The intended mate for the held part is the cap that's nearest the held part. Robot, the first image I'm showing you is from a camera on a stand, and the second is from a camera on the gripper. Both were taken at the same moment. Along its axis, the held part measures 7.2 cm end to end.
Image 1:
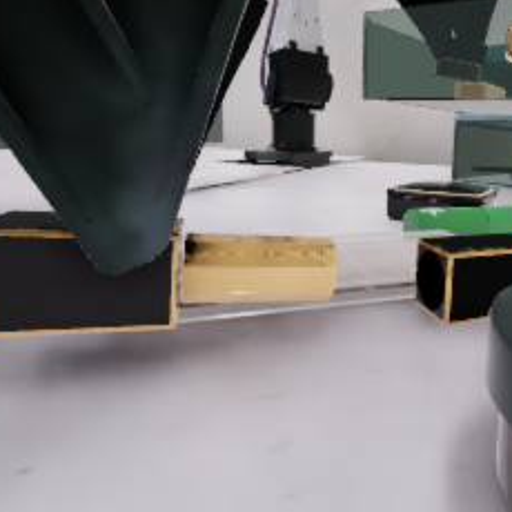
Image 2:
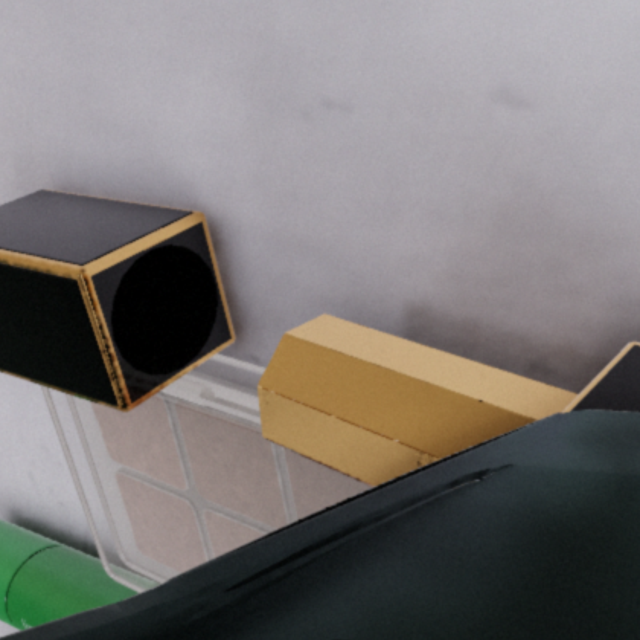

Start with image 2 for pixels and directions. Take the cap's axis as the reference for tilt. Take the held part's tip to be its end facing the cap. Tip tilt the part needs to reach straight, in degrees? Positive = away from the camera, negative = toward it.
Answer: -2°
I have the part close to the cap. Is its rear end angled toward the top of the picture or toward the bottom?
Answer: Bottom
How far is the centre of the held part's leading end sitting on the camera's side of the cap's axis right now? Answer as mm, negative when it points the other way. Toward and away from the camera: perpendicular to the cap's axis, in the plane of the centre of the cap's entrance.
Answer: 3.7
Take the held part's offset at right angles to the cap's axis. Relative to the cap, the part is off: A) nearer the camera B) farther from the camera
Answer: A
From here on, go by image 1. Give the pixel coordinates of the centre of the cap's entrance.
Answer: [430, 280]
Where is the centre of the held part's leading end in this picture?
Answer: [329, 268]
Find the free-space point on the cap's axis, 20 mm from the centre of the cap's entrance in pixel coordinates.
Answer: [368, 286]
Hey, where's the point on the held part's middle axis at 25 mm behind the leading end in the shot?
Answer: [231, 268]
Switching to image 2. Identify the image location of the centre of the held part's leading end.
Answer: [310, 383]
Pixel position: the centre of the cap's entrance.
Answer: [167, 310]
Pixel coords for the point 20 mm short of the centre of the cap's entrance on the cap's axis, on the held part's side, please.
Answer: [272, 334]
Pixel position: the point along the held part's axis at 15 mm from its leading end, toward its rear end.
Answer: [407, 420]
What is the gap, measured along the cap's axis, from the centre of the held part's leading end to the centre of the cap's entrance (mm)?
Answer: 31.1
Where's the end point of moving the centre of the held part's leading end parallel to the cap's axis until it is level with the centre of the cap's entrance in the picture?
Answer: [137, 339]
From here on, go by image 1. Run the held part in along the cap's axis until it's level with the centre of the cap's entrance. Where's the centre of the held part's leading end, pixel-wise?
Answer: [429, 260]
